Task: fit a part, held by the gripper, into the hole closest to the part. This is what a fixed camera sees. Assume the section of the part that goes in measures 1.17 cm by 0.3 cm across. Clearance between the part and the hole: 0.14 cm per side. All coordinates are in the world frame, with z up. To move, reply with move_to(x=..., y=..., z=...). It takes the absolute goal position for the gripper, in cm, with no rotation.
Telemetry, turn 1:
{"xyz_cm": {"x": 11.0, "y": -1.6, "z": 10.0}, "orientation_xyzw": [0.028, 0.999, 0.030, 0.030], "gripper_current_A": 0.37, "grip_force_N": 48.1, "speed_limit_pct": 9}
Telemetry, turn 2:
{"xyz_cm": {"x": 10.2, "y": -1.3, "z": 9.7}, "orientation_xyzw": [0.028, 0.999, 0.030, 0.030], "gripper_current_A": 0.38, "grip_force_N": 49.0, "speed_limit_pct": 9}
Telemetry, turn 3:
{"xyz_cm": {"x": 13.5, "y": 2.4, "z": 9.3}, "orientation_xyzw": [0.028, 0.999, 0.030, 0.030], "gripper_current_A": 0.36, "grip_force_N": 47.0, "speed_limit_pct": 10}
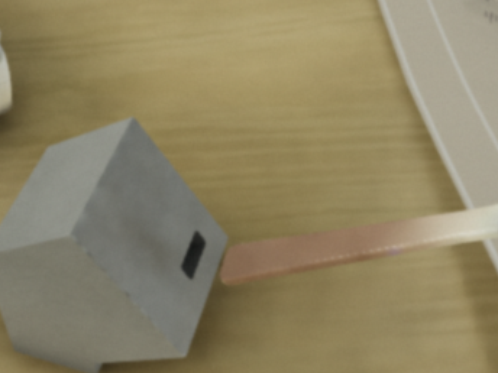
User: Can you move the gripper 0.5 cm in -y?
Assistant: move_to(x=13.5, y=1.9, z=9.3)
